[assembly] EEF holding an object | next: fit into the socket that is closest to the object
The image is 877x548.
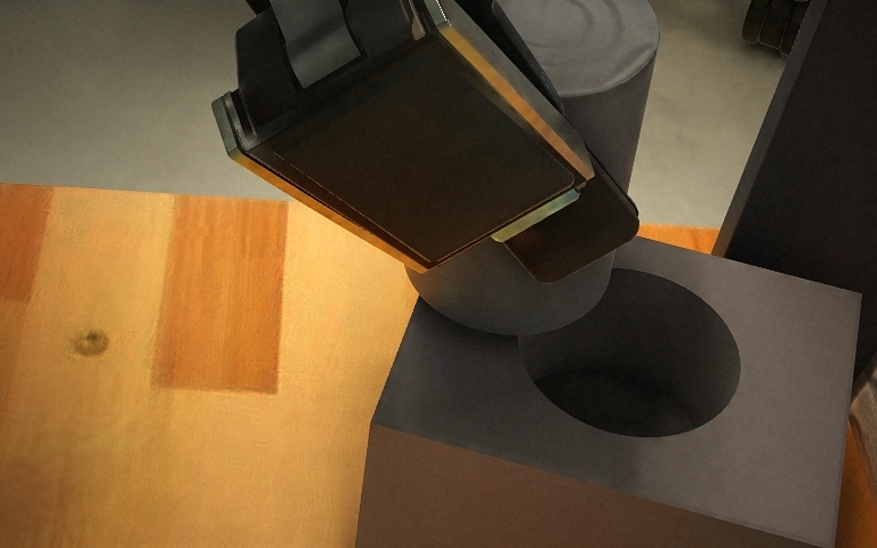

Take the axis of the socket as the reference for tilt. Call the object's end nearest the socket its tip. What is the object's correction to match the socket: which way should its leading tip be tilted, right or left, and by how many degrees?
Left, 2 degrees

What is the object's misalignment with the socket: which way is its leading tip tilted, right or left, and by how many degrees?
Right, 2 degrees

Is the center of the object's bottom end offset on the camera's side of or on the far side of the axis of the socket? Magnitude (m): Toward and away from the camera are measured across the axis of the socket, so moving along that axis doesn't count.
0.0134 m to the far side

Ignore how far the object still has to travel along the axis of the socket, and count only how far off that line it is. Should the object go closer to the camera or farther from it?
Closer

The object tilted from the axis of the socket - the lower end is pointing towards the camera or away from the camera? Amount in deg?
1° away

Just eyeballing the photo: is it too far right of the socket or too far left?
It's too far left.

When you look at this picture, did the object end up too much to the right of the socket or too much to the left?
left

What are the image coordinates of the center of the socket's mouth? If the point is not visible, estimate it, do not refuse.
(629, 348)

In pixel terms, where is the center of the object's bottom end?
(506, 258)

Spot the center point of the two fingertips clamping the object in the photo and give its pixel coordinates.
(557, 165)

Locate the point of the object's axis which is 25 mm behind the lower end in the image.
(519, 168)

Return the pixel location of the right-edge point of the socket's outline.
(740, 375)

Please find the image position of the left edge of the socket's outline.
(519, 322)

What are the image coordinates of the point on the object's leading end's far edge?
(525, 189)

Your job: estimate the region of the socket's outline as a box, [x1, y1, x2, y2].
[518, 268, 740, 437]

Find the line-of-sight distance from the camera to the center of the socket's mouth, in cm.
33.3 cm

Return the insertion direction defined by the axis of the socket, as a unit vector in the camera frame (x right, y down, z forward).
[-0.11, 0.69, 0.71]

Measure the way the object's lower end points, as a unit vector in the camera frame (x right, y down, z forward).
[-0.07, 0.69, 0.72]

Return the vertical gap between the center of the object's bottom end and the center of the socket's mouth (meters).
0.0034

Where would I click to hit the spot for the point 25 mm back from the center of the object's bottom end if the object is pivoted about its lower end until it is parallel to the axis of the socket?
(524, 168)

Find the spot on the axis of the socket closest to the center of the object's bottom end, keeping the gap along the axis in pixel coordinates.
(632, 337)

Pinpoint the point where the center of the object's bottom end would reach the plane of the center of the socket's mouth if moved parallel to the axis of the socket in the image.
(504, 270)

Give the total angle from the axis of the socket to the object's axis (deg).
2
